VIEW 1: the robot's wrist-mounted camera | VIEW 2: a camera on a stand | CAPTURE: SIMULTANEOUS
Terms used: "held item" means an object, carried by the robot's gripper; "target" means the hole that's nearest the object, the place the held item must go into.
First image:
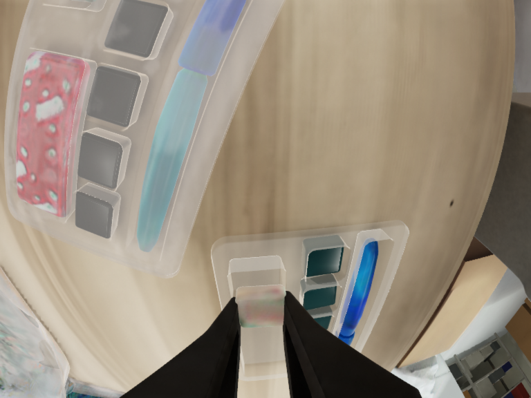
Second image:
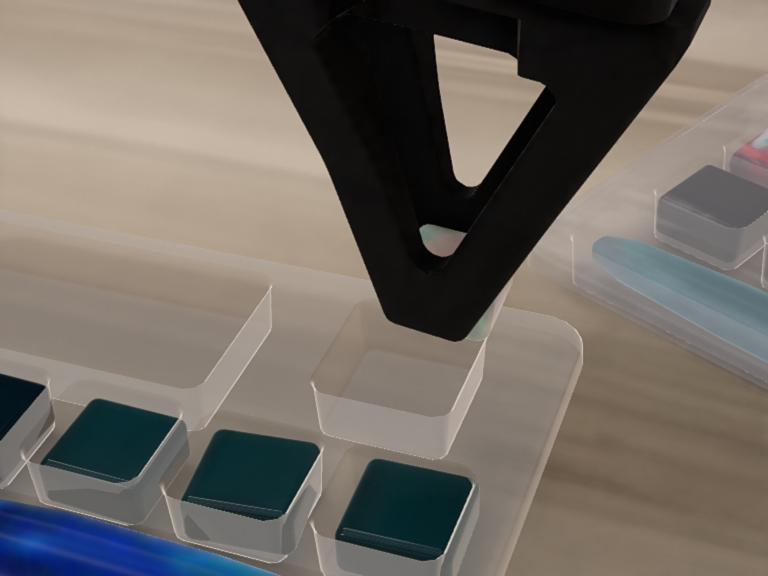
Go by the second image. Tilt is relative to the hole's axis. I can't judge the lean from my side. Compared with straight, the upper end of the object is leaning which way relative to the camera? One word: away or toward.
away
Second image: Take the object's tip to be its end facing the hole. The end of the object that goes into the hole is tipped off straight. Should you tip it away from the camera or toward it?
away
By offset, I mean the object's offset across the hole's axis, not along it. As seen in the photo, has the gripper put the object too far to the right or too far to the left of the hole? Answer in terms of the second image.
It has put it too far to the right.
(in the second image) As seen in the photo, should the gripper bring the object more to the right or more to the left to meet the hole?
It should bring it more to the left.
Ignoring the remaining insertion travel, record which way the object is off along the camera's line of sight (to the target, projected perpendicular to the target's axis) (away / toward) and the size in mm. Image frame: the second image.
Toward, 3.8 mm
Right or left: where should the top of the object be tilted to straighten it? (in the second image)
left
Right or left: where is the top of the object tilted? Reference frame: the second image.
right
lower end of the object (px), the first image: [261, 299]
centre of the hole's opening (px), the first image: [257, 290]
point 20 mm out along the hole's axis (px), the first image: [261, 320]
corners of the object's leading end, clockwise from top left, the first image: [236, 284], [284, 282], [284, 311], [241, 314]
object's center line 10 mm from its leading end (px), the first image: [262, 315]
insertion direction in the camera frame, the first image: [-0.11, -0.45, 0.89]
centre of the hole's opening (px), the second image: [401, 354]
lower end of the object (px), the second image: [449, 304]
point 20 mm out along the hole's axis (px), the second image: [399, 268]
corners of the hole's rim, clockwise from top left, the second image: [362, 296], [493, 322], [446, 419], [305, 388]
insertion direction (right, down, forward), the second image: [0.03, 0.80, 0.60]
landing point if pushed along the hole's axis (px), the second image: [449, 366]
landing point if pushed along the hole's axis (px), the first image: [258, 276]
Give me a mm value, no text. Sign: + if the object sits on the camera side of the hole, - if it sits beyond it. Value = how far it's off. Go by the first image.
9.5
